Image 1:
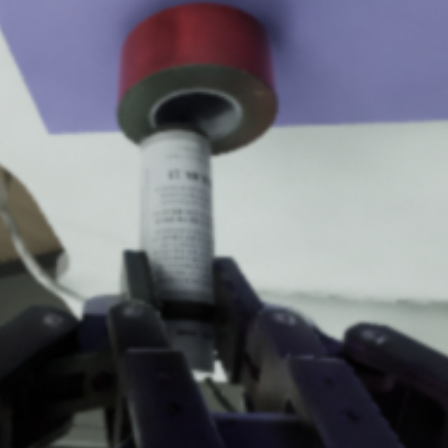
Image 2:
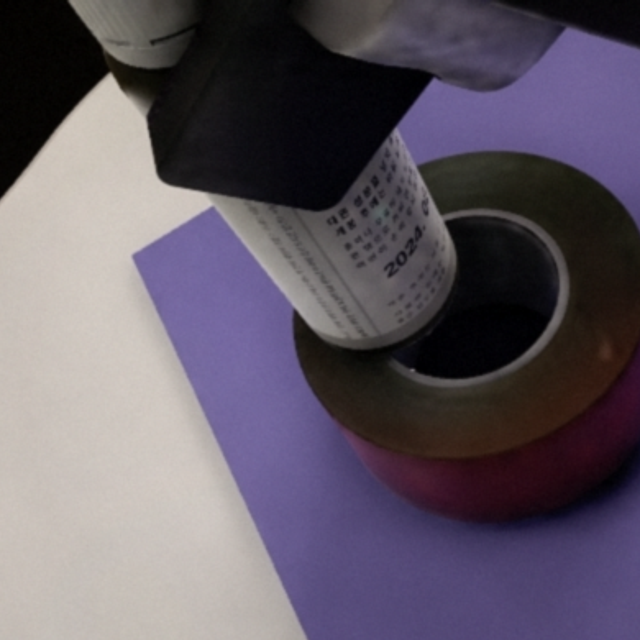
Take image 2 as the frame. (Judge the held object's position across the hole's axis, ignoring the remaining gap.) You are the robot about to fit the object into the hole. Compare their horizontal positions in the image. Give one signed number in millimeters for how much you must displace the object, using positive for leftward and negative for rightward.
-10.0 mm
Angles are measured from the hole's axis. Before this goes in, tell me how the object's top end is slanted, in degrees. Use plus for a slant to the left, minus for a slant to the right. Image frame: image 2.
+3°
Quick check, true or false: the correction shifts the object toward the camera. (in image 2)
True
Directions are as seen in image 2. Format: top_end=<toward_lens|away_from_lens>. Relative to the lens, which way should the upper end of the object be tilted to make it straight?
top_end=away_from_lens
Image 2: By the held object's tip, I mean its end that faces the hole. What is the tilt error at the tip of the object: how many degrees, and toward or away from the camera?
2° away from the camera
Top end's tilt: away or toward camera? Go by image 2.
toward
